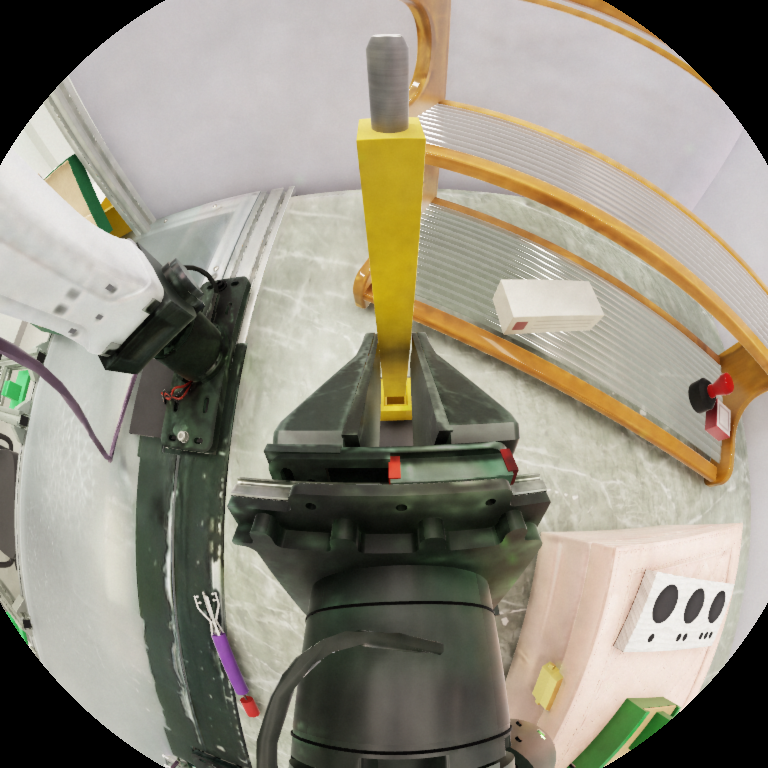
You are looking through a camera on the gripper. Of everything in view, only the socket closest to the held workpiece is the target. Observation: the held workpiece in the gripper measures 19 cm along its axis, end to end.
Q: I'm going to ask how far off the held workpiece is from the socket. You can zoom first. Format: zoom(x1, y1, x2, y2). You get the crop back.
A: zoom(340, 350, 440, 450)
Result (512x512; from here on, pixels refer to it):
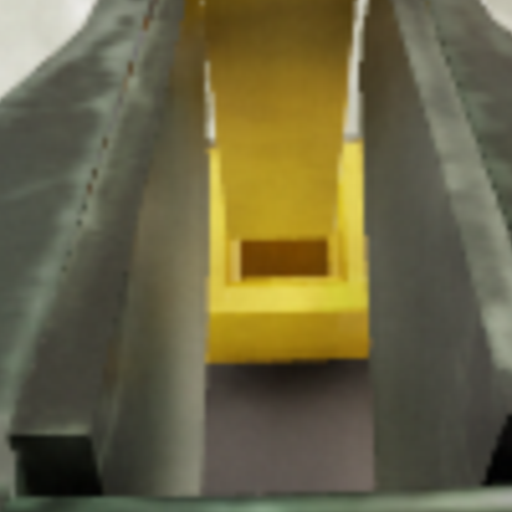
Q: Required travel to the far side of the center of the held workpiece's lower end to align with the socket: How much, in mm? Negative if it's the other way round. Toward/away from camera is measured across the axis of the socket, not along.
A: 2.9
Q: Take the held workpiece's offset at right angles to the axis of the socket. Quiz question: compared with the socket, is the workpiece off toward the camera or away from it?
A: Toward it
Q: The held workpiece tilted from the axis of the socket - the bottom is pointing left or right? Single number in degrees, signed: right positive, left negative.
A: 0
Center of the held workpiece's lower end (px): (279, 195)
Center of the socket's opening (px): (284, 226)
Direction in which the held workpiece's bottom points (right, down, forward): [0.03, 0.35, 0.94]
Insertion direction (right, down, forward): [0.04, 0.35, 0.94]
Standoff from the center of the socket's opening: 22.1 mm
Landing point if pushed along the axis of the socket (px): (280, 245)
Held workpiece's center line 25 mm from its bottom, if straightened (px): (277, 124)
